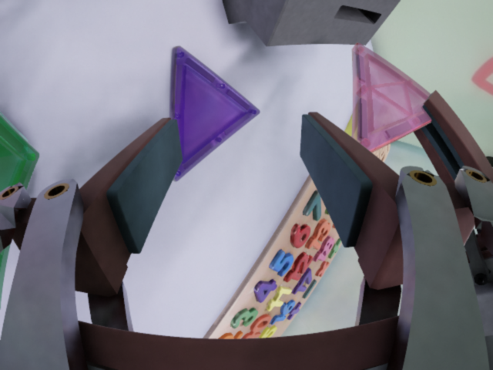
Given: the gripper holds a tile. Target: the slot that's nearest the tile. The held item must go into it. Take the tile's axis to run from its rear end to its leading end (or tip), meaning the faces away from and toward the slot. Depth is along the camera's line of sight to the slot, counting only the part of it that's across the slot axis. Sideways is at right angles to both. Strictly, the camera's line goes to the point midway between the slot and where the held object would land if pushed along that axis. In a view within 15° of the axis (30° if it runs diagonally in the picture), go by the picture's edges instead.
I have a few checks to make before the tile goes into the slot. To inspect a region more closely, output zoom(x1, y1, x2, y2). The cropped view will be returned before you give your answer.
zoom(210, 0, 420, 210)
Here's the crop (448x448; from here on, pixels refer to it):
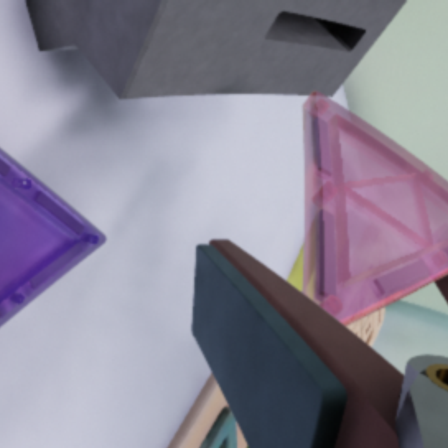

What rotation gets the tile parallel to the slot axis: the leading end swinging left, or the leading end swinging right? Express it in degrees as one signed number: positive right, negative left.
1

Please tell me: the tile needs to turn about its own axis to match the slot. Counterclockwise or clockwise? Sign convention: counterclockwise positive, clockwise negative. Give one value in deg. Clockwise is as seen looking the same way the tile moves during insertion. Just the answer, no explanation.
1

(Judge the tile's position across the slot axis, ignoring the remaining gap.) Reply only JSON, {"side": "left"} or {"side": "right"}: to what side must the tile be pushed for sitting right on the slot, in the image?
{"side": "right"}

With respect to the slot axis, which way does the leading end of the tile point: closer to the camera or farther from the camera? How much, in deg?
0°

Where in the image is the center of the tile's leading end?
[308, 98]

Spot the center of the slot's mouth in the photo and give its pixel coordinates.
[320, 33]

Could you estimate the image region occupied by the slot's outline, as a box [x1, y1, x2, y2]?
[263, 10, 367, 52]

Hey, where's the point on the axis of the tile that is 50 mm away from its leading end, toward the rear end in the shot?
[437, 264]

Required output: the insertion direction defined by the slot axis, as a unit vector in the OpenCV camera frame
[-0.44, -0.87, 0.21]

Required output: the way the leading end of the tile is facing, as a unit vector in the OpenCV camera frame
[-0.45, -0.87, 0.22]

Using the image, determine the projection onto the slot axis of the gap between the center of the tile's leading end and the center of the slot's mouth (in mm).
16.8 mm

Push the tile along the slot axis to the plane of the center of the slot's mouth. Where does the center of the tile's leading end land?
[268, 54]

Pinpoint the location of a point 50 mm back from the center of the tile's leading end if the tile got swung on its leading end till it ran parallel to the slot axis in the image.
[435, 266]
